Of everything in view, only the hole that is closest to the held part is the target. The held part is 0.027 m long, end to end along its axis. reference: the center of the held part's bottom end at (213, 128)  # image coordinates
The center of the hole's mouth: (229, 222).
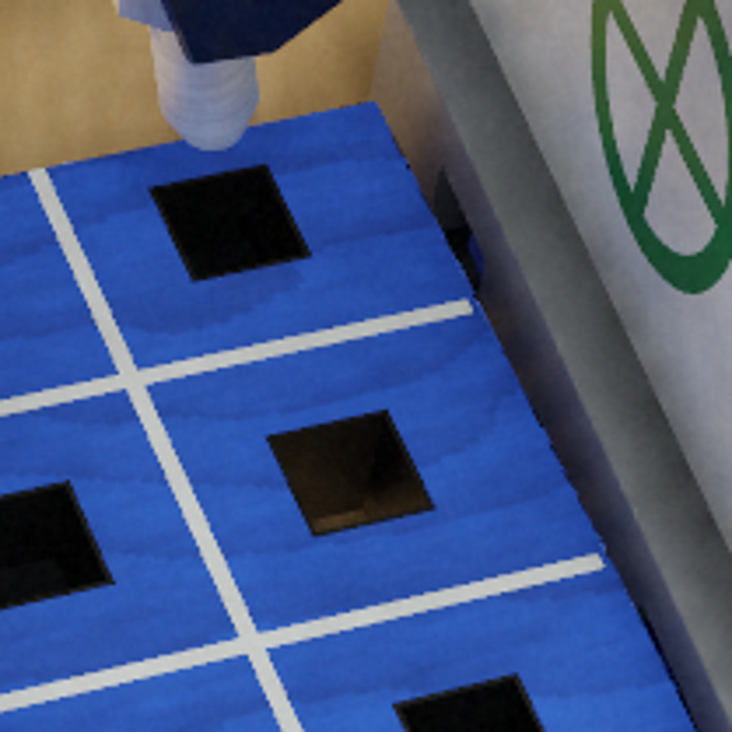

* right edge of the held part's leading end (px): (253, 130)
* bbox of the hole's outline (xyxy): [154, 168, 305, 277]
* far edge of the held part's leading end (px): (218, 97)
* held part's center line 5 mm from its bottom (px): (206, 78)
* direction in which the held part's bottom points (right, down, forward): [0.07, 0.59, 0.80]
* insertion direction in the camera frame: [-0.13, 0.63, 0.77]
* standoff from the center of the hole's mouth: 10.8 mm
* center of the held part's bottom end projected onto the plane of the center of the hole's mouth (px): (194, 237)
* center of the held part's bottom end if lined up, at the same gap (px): (249, 113)
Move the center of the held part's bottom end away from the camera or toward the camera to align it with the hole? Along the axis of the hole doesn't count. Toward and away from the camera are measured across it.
away
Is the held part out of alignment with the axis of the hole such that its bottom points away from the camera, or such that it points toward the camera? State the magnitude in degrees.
4° away
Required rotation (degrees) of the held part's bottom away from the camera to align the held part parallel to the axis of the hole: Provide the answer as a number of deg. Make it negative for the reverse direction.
-4
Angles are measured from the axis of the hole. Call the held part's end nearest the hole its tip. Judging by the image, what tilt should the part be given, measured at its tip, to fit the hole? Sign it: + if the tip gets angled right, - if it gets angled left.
-11°
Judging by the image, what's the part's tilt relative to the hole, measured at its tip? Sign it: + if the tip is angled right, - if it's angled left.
11°
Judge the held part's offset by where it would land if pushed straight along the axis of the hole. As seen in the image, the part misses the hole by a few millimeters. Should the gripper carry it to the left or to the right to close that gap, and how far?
To the right, 2.1 mm
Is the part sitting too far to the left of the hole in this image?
Yes
